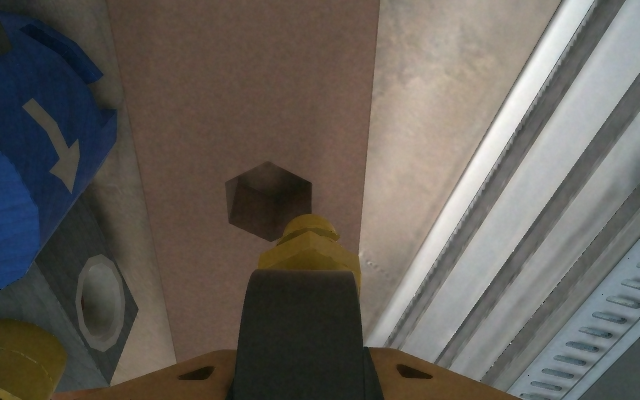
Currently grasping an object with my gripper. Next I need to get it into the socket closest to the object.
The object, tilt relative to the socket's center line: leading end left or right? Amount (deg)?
Right, 1 degree
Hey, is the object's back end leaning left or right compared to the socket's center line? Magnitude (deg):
Left, 1 degree
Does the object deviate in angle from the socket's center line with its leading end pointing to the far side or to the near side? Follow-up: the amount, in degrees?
Far side, 6 degrees
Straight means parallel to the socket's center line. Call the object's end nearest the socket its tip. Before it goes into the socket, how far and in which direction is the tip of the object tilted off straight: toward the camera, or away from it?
6° away from the camera
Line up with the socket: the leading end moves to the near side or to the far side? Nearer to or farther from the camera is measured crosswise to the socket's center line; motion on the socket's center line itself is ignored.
Near side
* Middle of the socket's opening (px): (269, 203)
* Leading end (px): (309, 234)
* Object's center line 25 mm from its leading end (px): (308, 287)
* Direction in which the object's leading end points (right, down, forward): [-0.01, -0.45, 0.89]
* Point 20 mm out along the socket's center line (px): (264, 244)
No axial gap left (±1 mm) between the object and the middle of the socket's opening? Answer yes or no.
No
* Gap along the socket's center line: 12 mm
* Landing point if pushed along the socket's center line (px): (309, 210)
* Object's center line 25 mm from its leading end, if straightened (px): (310, 295)
